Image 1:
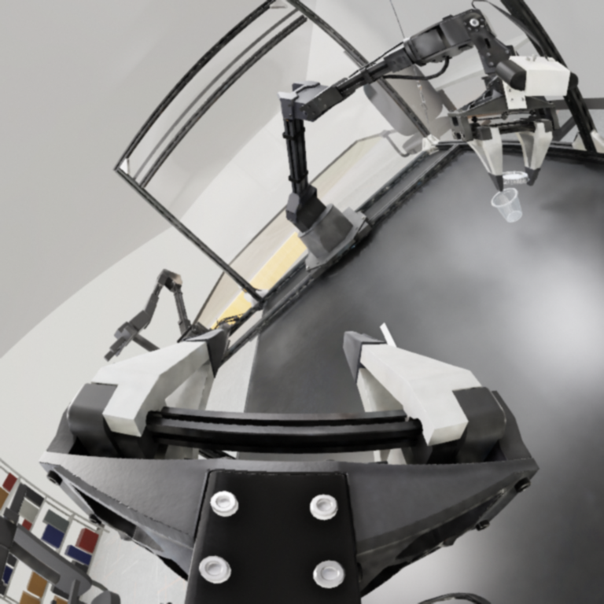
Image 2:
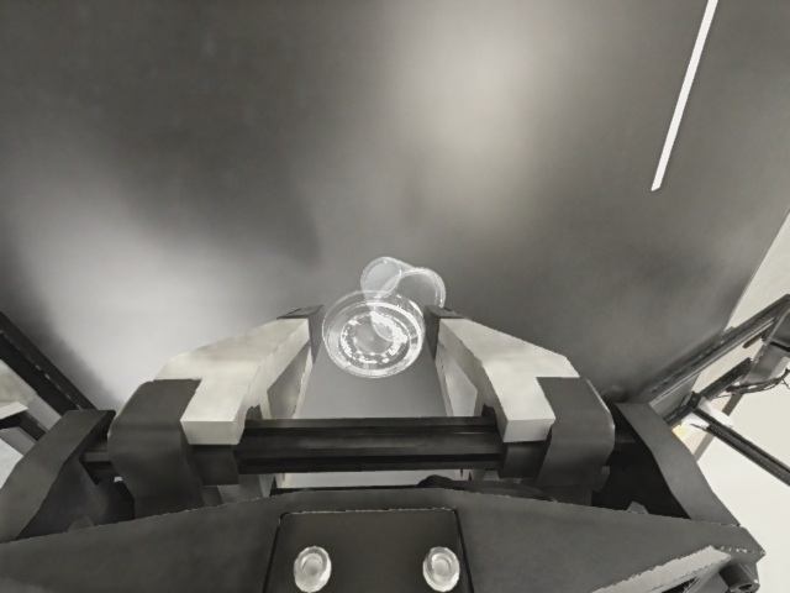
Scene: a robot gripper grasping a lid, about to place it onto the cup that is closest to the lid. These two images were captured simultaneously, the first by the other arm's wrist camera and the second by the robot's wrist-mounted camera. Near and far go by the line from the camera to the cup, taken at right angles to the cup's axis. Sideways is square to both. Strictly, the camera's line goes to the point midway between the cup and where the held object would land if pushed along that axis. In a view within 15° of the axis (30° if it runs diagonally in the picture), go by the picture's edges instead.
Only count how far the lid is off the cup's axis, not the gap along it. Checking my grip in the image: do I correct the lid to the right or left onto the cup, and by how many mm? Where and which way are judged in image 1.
Left, 24 mm

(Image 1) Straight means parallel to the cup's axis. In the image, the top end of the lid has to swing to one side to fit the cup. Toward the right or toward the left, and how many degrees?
Toward the left, 23°
